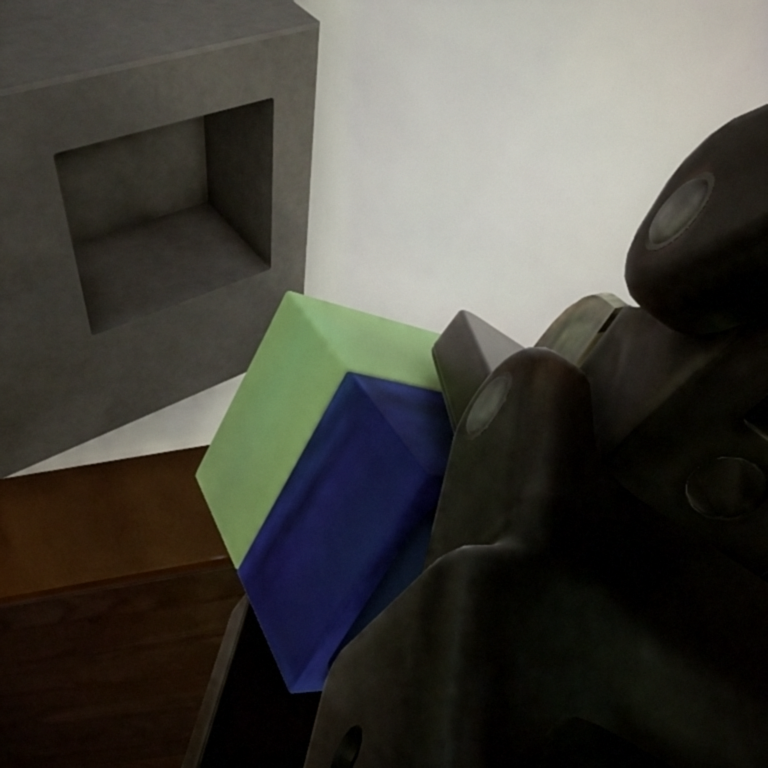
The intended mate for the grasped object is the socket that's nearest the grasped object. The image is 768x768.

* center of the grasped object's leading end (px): x=330, y=404
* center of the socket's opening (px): x=179, y=220
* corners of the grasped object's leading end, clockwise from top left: x=286, y=288, x=458, y=338, x=364, y=493, x=193, y=475
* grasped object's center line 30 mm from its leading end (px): x=425, y=544
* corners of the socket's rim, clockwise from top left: x=52, y=153, x=273, y=97, x=270, y=269, x=91, y=335
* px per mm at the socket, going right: 6.5
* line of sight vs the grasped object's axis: 44.6°
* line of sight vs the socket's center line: 43.7°
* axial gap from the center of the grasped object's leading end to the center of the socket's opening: 33.7 mm
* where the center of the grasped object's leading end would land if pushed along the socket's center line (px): x=218, y=274
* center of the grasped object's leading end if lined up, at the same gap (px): x=299, y=357
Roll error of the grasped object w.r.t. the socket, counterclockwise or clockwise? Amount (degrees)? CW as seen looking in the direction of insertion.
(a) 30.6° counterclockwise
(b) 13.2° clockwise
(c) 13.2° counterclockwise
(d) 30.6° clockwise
d
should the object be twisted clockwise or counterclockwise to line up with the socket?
counterclockwise
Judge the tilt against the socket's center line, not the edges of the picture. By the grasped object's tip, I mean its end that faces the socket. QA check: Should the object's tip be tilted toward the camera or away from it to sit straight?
The tip should be tilted 15.6° toward the camera.
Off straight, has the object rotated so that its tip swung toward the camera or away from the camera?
Away from the camera
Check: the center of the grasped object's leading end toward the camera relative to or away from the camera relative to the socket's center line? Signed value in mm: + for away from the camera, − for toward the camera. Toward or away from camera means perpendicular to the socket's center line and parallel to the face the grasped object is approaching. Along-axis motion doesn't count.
14.9
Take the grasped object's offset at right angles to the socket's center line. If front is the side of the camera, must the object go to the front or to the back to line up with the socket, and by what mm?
To the front, 14.9 mm.
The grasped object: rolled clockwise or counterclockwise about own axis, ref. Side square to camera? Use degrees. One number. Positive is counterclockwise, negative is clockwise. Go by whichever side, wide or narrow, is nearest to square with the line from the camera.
35.4
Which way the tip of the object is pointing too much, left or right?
It points too much to the right.
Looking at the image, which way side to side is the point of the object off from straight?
Right
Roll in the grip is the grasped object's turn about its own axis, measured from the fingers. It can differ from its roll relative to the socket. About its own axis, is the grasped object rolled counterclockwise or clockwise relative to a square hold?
counterclockwise
